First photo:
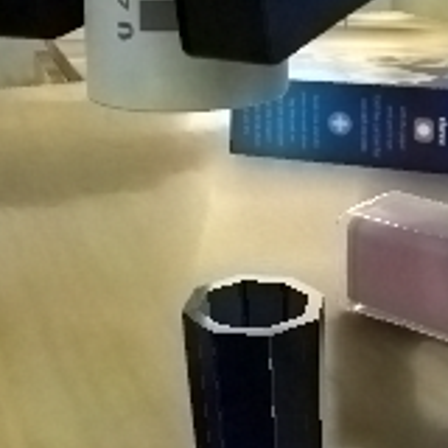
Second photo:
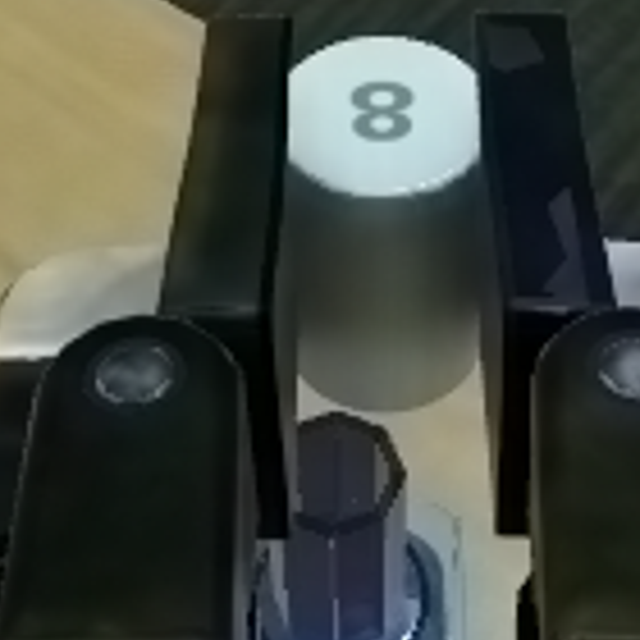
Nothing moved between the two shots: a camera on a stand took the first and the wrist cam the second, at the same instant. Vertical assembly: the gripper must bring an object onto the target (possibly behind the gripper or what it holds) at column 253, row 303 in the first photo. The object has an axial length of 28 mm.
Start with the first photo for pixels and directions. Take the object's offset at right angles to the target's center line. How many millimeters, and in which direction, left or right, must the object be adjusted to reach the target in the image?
5 mm, right
